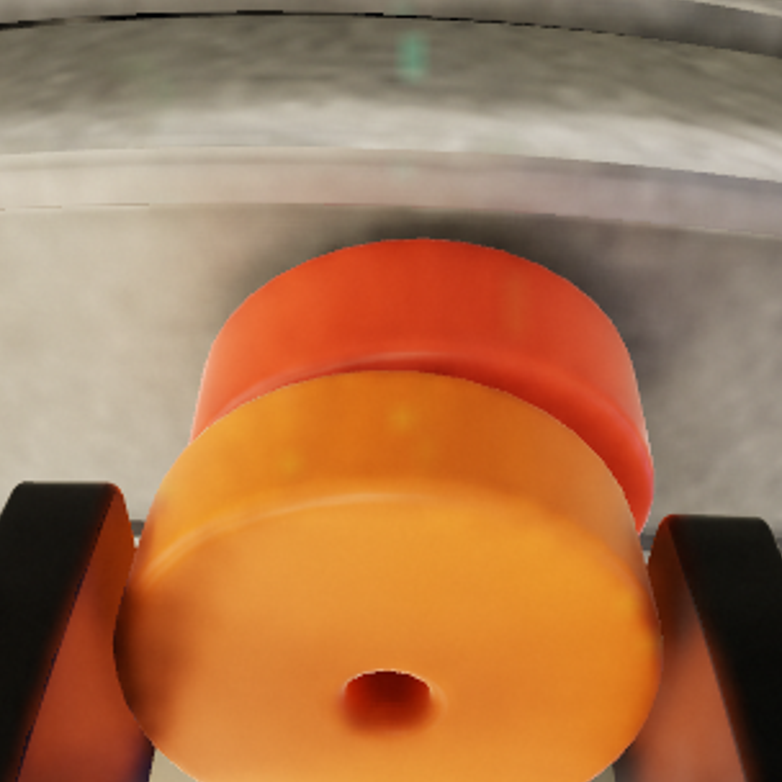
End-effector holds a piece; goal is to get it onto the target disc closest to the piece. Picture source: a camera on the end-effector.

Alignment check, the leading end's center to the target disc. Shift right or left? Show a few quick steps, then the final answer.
Leading end at (390, 573), target disc at (418, 525)
Gap along the axis ≈ 3.9 mm
Pushed straight on, it lands at (392, 527)
Its miss has a component of 26.5 px left
Scale that way ≈ 14.03 px/mm
Offset = 26.5 / 14.03 = 1.9 mm
Final answer: Right

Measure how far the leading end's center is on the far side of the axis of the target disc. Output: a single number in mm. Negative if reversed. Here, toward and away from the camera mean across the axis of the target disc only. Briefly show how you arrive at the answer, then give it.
Leading end at (390, 573), target disc at (418, 525)
Gap along the axis ≈ 3.9 mm
Pushed straight on, it lands at (392, 527)
Its miss has a component of 2.2 px away from the camera
Scale that way ≈ 8.06 px/mm
Offset = 2.2 / 8.06 = 0.3 mm
Final answer: 0.3

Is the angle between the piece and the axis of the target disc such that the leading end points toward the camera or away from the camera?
Away

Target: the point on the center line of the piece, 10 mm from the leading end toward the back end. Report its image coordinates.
(387, 686)

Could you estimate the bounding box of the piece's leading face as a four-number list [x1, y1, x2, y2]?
[147, 362, 634, 720]

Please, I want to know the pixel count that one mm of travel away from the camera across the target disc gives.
8.1

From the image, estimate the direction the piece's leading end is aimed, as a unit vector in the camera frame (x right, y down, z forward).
[-0.01, -0.64, 0.77]

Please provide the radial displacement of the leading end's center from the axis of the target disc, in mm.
1.9 mm
